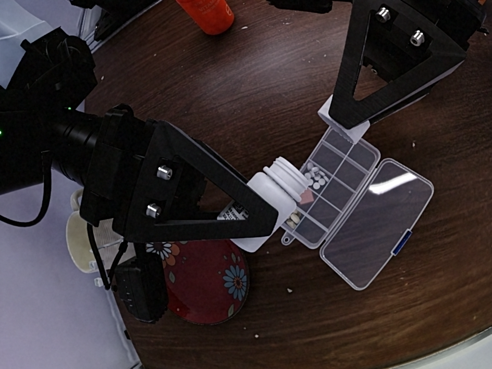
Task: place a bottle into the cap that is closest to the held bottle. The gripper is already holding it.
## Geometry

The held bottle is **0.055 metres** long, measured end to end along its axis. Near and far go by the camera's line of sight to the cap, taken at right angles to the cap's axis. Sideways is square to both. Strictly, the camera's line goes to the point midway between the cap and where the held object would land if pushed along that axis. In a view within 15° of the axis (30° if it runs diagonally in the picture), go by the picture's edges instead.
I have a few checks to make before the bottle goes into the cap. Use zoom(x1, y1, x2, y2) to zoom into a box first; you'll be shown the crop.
zoom(220, 90, 360, 230)
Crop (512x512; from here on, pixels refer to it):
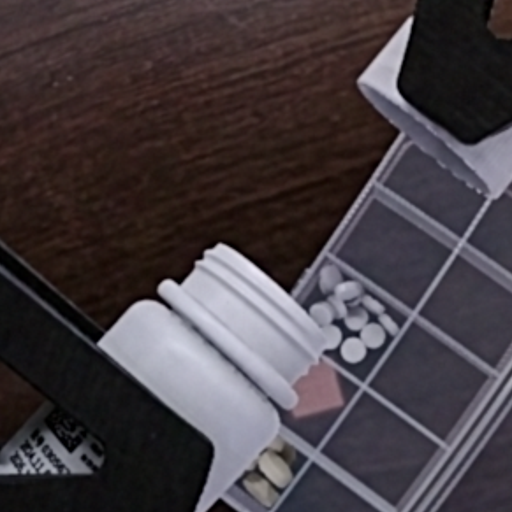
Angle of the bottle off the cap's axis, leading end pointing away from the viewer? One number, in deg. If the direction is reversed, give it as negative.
13
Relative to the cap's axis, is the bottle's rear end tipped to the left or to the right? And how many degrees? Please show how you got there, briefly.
Leading end at (274,293)
20 mm back along its center line: (194,381)
If it were straight, that would be at (199,381)
The difference has a component of 3.4 px to the left
At about 5.88 px/mm, that's 3.4 / 5.88 = 0.6 mm
Its rear end leans asin(0.6 / 20) = 2° that way, so its leading end points to the right
So: 2 degrees left
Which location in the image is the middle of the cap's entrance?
(426,140)
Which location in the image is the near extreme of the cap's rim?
(434,132)
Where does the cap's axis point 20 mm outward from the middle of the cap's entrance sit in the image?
(350,233)
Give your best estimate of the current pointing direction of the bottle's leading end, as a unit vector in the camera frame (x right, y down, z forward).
[0.67, -0.74, -0.08]
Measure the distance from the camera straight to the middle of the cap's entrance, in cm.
14.5 cm
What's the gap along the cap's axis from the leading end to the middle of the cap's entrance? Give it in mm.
36.0 mm
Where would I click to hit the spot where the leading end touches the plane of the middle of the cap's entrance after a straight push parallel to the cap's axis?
(411,128)
